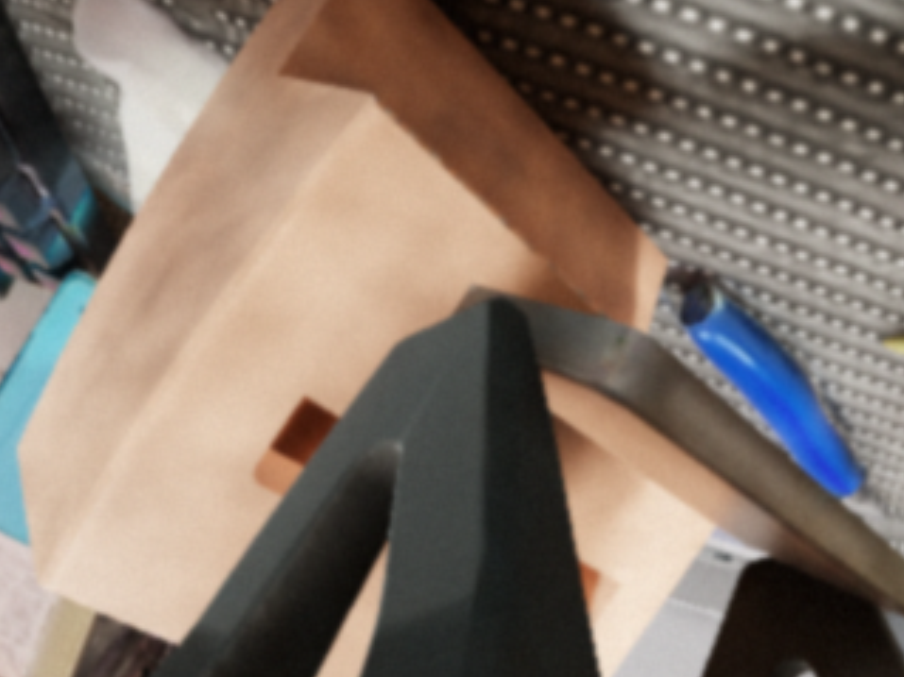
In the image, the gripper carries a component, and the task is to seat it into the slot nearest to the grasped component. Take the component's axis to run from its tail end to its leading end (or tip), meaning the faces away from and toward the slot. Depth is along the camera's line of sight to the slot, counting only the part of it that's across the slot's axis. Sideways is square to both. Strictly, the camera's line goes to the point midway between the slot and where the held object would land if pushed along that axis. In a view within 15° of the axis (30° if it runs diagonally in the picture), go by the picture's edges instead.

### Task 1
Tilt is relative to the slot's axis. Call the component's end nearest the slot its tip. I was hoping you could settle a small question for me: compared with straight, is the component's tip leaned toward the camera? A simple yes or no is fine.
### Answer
No
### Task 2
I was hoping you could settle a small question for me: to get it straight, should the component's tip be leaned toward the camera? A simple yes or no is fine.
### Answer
Yes
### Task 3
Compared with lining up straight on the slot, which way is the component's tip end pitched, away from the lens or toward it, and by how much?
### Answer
Away from the lens, 7°
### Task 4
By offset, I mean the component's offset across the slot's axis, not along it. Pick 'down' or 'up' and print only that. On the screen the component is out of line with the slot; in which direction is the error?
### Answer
up
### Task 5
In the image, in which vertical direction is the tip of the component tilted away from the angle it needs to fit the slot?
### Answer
Down
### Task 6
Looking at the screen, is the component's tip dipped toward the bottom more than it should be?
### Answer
Yes
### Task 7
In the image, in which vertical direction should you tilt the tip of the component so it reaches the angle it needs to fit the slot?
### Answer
Up
